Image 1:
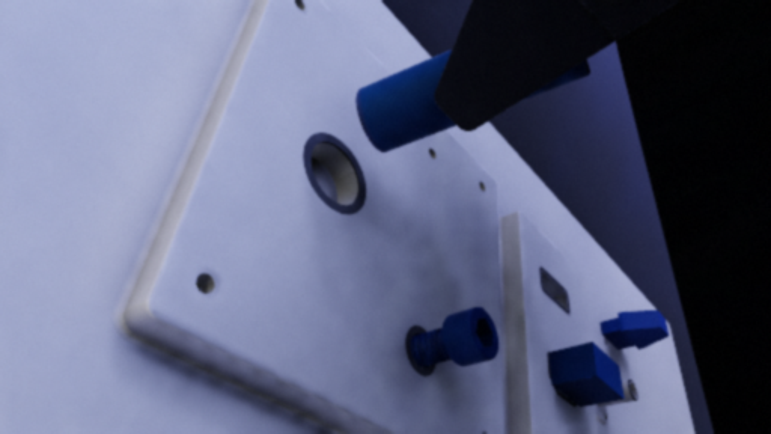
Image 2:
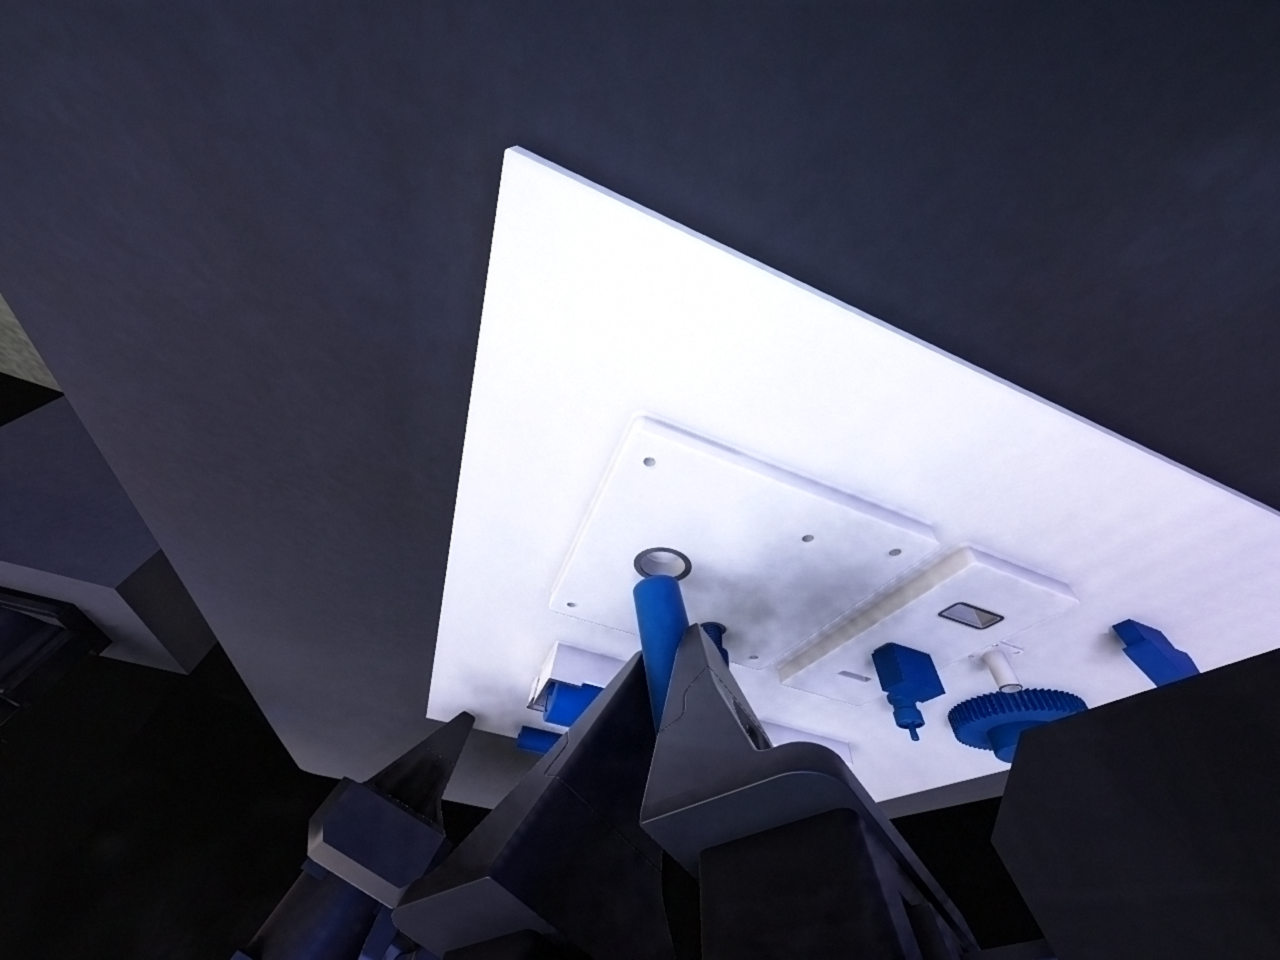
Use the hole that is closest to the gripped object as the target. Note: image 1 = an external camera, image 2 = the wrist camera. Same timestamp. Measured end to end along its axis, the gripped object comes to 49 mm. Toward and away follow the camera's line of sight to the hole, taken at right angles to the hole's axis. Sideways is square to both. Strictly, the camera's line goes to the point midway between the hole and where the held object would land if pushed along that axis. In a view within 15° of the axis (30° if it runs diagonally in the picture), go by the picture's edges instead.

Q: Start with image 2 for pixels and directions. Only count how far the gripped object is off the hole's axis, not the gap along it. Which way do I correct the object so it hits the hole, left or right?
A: right
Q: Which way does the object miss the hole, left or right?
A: left
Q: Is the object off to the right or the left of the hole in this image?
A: The left
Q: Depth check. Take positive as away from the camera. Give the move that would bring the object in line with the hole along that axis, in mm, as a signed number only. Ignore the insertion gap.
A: +7.0
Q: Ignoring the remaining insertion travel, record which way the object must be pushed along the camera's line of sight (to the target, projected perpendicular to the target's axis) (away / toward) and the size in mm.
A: Away, 7.0 mm
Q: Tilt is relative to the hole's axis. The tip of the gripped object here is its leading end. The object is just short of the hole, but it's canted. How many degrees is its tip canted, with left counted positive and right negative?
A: +14°
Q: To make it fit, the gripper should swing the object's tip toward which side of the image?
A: Right
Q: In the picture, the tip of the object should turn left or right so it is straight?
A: right
